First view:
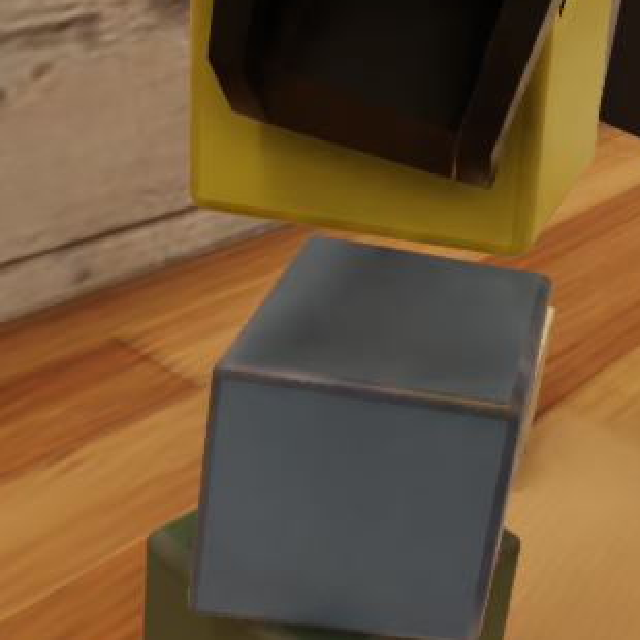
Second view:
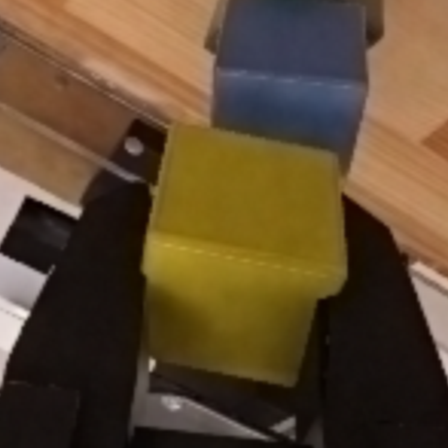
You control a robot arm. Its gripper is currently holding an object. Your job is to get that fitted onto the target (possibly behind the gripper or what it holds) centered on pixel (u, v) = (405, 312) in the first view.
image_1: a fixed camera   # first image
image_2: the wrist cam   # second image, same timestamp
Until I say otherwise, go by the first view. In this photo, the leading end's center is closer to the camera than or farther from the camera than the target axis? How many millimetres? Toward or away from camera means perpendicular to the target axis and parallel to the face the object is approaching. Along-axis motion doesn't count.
6.0 mm closer
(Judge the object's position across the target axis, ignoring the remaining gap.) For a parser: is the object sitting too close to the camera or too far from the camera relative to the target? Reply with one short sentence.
It is too close to the camera.
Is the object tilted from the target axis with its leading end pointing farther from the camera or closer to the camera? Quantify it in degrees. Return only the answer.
5° closer
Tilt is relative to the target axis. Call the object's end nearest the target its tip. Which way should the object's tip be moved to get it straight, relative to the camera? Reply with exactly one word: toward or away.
away
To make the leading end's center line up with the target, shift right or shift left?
right
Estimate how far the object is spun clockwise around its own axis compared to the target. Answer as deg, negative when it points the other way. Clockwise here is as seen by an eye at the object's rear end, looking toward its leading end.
8
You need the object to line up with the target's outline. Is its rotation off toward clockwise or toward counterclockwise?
It's off toward clockwise.
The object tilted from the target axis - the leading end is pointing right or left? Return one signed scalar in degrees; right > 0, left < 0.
4
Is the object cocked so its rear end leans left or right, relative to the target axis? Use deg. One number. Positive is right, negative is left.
-4
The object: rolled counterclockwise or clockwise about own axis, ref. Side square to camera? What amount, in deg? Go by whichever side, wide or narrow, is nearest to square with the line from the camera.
19° clockwise
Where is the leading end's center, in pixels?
[415, 185]
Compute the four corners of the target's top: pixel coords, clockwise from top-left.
[307, 228], [555, 271], [523, 413], [208, 365]
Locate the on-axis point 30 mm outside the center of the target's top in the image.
[443, 51]
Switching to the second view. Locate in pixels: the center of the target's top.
[281, 137]
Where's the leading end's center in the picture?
[238, 196]
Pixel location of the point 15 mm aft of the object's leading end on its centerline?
[232, 254]
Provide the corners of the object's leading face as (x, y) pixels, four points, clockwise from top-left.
[171, 116], [340, 149], [295, 265], [152, 237]
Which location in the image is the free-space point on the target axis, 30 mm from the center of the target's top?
[263, 250]
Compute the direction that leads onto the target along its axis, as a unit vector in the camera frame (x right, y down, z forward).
[0.21, -0.72, 0.66]
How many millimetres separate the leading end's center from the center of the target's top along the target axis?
18.0 mm
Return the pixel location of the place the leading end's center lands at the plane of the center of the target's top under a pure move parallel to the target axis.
[251, 134]
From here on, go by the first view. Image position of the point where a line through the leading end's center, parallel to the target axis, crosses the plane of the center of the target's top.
[392, 342]
